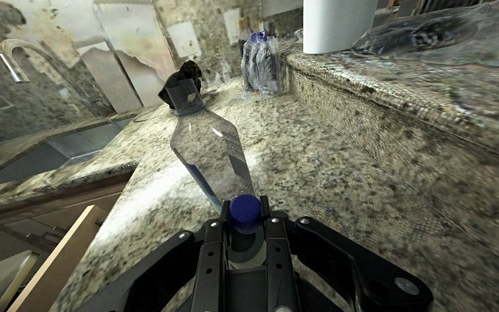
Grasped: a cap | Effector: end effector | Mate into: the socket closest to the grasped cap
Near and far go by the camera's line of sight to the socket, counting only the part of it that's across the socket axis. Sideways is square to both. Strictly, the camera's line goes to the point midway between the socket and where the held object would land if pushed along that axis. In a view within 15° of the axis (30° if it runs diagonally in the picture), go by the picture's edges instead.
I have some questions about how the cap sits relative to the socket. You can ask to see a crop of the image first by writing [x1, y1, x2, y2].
[200, 180, 310, 290]
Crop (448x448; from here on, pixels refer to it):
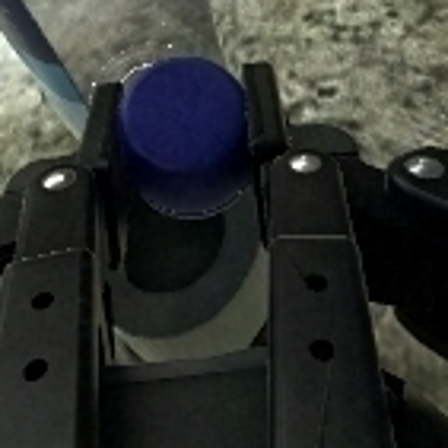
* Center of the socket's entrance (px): [166, 226]
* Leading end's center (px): [192, 152]
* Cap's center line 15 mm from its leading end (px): [189, 123]
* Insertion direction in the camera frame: [0.21, 0.74, 0.63]
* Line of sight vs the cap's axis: 23 degrees
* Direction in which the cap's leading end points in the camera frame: [0.03, 0.71, 0.71]
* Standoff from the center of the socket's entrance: 36.4 mm
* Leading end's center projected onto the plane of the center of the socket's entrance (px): [220, 217]
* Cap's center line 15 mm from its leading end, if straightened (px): [177, 119]
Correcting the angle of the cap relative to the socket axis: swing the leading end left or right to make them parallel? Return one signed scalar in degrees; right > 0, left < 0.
7
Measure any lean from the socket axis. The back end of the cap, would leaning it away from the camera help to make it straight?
Yes
